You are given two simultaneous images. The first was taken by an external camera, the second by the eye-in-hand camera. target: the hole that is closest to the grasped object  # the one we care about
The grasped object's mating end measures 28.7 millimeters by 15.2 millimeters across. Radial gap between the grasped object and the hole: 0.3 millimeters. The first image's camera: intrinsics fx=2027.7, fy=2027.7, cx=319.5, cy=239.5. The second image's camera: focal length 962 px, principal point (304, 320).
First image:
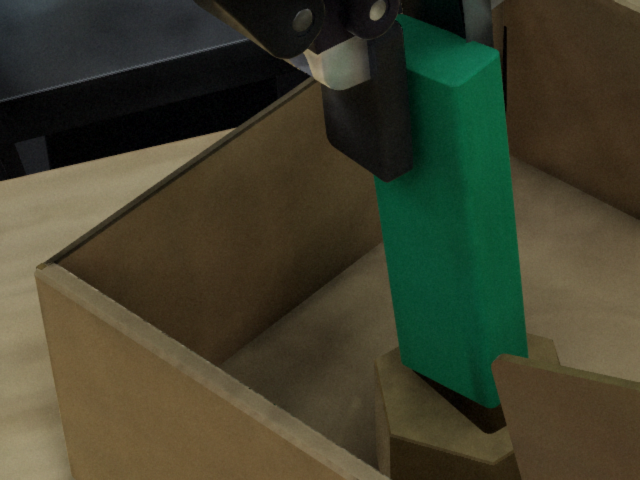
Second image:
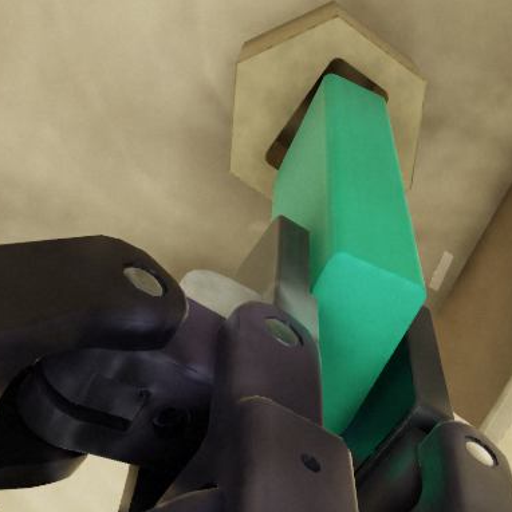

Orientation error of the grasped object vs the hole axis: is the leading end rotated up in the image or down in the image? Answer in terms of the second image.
up
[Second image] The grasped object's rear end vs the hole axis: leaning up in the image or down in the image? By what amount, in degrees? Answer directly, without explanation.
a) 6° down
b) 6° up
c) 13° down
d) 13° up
a
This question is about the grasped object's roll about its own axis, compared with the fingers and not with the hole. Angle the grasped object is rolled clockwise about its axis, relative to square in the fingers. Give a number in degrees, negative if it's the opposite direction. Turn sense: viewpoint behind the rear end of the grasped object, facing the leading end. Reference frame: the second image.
-10
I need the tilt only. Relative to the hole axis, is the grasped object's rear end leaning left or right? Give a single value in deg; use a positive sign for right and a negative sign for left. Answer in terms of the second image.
0
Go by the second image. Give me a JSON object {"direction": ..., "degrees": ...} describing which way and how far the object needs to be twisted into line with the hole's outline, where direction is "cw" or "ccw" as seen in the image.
{"direction": "cw", "degrees": 10}
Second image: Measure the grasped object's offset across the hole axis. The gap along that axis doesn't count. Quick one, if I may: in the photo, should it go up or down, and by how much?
Up, 1.8 mm
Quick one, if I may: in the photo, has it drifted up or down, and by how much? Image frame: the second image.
Down, 1.8 mm
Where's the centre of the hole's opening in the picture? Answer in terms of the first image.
(473, 385)
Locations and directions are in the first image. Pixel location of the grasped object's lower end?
(465, 368)
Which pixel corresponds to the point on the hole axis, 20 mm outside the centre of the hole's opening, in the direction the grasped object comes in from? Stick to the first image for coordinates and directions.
(474, 323)
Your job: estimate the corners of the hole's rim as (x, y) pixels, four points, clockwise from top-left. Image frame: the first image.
(407, 366), (458, 336), (540, 405), (488, 436)
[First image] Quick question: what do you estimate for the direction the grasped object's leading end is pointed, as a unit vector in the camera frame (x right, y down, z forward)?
[0.14, 0.77, 0.62]
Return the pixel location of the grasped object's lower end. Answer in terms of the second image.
(329, 141)
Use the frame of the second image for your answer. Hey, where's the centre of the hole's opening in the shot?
(325, 127)
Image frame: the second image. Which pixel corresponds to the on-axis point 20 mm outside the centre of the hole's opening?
(327, 148)
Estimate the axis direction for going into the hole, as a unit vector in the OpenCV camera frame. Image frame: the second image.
[0.00, -0.40, 0.92]
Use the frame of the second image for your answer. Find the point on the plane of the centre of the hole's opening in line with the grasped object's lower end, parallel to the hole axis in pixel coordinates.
(328, 135)
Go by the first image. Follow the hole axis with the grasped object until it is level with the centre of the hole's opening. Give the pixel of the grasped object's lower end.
(464, 386)
